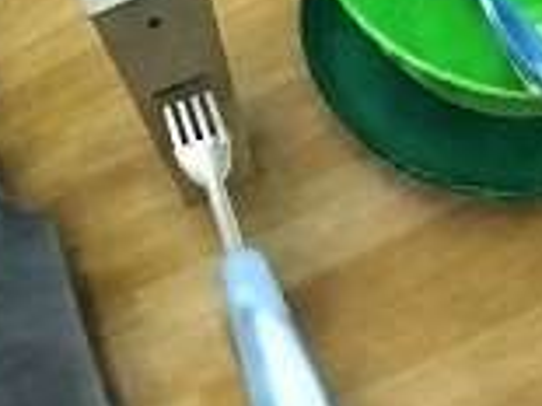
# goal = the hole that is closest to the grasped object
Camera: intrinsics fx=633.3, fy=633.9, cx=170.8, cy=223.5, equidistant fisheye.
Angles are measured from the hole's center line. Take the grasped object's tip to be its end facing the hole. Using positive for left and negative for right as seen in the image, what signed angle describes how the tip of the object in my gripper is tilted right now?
-4°
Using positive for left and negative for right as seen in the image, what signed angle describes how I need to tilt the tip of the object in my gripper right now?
4°
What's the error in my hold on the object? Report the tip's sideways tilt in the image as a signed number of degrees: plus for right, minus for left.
4°
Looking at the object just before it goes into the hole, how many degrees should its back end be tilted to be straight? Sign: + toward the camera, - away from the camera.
+5°
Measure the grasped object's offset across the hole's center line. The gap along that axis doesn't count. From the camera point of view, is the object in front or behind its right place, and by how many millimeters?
Behind, 3.4 mm
